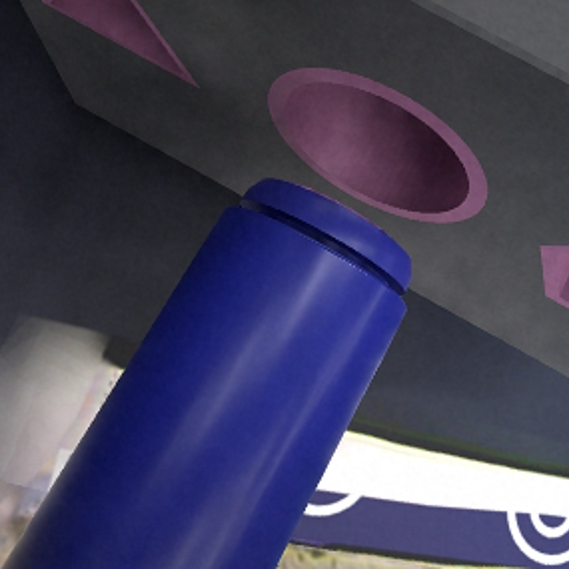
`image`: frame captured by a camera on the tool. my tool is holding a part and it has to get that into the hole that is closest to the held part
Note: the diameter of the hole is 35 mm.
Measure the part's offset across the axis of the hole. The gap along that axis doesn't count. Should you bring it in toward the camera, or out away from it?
Out away from it

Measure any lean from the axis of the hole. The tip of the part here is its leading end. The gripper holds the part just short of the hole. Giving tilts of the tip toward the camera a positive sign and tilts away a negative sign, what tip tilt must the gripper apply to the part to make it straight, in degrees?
-8°
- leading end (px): (337, 220)
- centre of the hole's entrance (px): (372, 154)
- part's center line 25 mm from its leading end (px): (259, 358)
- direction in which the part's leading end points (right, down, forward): [0.49, -0.87, 0.08]
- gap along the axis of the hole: 15.4 mm
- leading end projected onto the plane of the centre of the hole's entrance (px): (381, 142)
